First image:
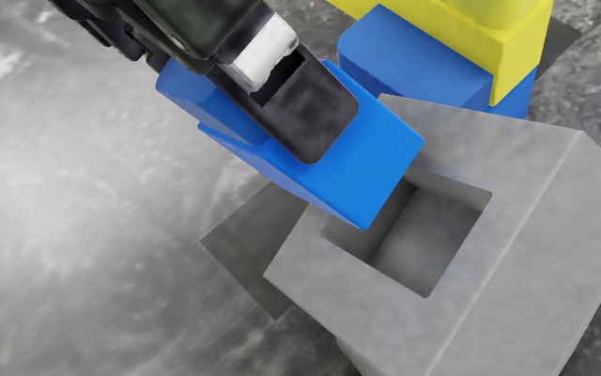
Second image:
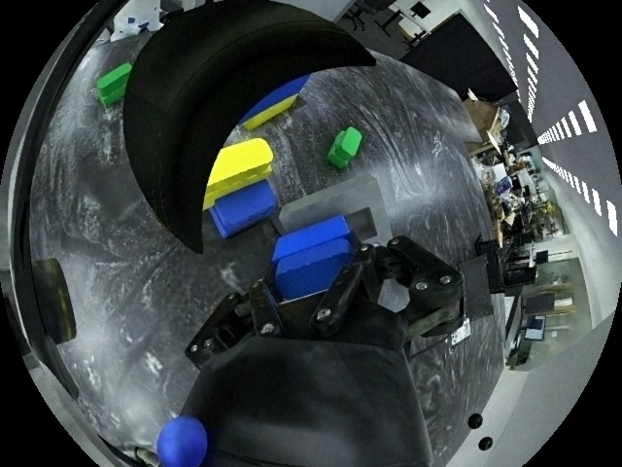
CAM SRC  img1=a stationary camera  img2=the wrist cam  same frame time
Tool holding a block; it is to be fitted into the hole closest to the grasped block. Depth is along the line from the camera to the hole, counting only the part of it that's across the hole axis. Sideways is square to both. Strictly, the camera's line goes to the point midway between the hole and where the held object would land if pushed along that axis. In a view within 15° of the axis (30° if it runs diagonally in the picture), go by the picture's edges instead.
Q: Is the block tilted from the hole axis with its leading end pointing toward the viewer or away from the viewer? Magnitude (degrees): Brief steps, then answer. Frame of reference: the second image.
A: If it were straight, the block would be seen about 28° from end-on
It's seen about 27° from end-on
Its rear end leans 28 - 27 = 1° toward the viewer, so its leading end points away from the viewer
Answer: 1° away
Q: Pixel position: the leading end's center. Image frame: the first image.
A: [345, 166]
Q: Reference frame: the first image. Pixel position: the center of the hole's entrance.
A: [395, 216]
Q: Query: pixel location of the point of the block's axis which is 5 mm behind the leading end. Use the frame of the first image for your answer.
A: [334, 157]
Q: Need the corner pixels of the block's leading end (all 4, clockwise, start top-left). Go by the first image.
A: [330, 114], [427, 139], [365, 232], [280, 187]
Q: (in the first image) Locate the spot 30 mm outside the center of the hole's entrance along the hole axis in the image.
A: [321, 162]
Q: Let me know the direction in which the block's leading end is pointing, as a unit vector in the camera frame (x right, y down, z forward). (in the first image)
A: [0.73, 0.52, 0.44]
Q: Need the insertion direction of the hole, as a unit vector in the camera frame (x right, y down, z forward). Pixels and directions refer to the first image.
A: [0.73, 0.51, 0.45]
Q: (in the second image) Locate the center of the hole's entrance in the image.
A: [343, 232]
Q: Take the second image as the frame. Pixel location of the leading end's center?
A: [315, 240]
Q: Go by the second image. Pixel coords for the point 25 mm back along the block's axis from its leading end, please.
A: [316, 254]
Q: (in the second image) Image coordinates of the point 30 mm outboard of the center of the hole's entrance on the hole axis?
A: [348, 248]
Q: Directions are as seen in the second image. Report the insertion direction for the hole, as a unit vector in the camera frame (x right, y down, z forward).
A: [-0.02, -0.43, 0.90]
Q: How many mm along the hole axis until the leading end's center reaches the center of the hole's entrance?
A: 8.7 mm
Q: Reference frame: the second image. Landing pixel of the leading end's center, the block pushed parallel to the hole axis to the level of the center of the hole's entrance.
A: [315, 236]
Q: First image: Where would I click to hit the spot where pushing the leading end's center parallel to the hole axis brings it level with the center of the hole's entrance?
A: [365, 180]
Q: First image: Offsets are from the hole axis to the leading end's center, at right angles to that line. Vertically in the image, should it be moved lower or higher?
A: Lower
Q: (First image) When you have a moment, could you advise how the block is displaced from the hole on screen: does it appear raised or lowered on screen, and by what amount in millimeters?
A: Raised, 3.3 mm
